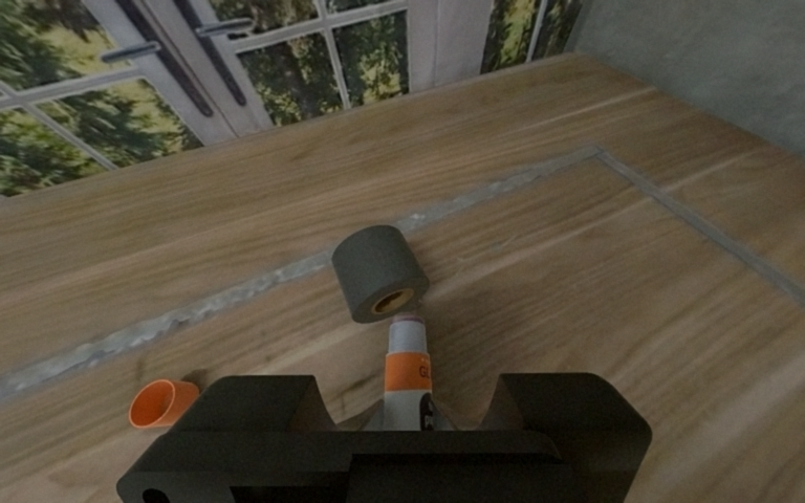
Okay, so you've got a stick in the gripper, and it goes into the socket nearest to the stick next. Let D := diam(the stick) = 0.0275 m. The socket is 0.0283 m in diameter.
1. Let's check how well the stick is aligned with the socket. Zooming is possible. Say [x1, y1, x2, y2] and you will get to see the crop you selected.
[270, 250, 490, 470]
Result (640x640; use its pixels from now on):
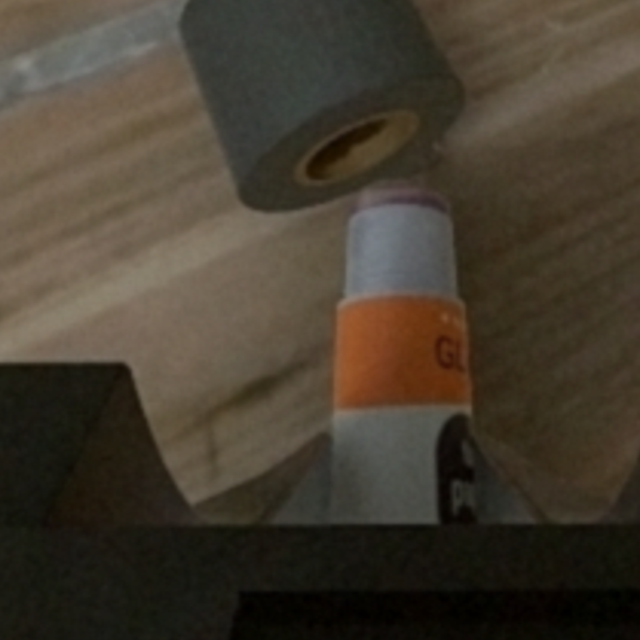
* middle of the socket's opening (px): (358, 149)
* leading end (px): (399, 200)
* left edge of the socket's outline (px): (306, 175)
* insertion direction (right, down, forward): [-0.43, -0.76, 0.49]
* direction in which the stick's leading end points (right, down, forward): [0.00, -0.79, 0.61]

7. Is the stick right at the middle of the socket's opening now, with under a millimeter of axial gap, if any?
no
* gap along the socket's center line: 16 mm
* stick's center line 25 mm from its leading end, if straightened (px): (448, 301)
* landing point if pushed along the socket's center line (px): (370, 142)

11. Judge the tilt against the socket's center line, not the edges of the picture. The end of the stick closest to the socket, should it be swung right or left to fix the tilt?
It should be swung left.

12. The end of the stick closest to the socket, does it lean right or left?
It leans right.

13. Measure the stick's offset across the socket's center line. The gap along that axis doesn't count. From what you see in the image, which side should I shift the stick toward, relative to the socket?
The left

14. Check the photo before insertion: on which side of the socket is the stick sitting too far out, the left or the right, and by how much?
The right, 4 mm

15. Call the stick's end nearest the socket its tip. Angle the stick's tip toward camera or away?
toward

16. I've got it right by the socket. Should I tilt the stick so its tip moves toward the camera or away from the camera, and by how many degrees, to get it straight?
Tip toward the camera, 9.2°
